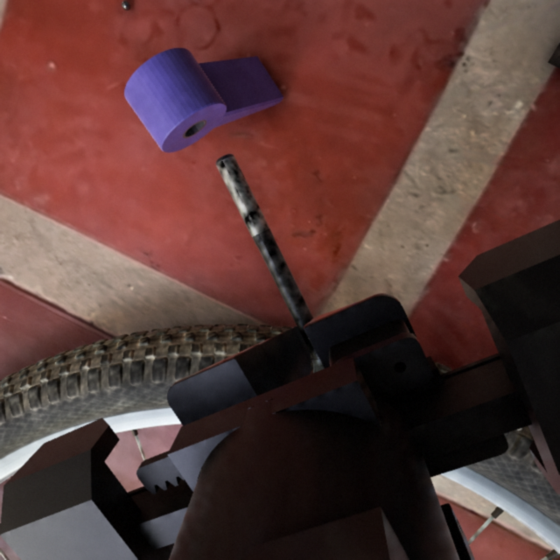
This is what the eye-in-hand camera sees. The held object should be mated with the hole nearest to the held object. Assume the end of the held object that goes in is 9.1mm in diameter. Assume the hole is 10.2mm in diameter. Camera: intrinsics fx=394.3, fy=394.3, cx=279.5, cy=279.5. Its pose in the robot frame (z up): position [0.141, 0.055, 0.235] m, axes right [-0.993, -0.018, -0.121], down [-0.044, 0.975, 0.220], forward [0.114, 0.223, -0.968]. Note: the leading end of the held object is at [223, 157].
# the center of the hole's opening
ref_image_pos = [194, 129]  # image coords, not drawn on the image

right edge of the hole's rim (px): [204, 122]
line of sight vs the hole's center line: 73 degrees
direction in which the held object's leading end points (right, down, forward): [-0.44, -0.89, -0.09]
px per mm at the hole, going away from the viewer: 0.7
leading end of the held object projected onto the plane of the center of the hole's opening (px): [202, 126]
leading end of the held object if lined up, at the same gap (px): [216, 160]

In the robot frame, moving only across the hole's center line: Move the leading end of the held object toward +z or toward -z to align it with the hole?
+z

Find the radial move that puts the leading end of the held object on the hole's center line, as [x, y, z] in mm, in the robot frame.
[2.3, 1.6, 4.0]

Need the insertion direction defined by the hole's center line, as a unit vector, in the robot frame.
[0.58, -0.81, 0.00]

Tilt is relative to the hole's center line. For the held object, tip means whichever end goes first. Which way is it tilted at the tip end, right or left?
right

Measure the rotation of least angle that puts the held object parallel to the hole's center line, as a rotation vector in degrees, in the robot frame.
[-2, -2, 8]

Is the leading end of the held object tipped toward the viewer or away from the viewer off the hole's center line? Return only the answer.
away

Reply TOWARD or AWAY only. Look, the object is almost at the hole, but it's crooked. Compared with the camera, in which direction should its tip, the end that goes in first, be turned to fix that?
TOWARD

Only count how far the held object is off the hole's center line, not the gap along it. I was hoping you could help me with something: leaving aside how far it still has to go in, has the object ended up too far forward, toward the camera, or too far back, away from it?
back
